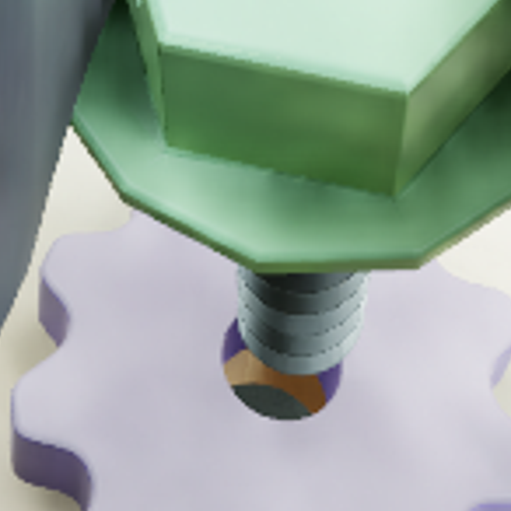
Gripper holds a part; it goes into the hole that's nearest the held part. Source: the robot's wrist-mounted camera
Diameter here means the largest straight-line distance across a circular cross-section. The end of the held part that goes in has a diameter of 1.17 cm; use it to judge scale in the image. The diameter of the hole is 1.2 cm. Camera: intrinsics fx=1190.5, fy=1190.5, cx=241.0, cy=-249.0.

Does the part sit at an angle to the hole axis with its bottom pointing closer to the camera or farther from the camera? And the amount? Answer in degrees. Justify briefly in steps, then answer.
If it were straight, the part would be seen about 32° from end-on
It's seen about 23° from end-on
Its top leans 32 - 23 = 9° closer to the camera, so its bottom points farther from the camera
=> 9° farther
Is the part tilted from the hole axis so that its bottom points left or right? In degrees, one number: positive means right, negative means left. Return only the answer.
6
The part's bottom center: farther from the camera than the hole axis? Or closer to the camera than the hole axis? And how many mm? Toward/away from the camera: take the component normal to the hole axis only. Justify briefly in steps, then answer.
Bottom at (294, 317), hole at (282, 357)
Gap along the axis ≈ 10.0 mm
Pushed straight in, it lands at (278, 373)
Its miss has a component of 15.7 px closer to the camera
Scale that way ≈ 9.75 px/mm
Offset = 15.7 / 9.75 = 1.6 mm
=> 1.6 mm closer
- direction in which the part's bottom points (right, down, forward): [0.01, 0.75, 0.66]
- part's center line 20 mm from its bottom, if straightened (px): (330, 186)
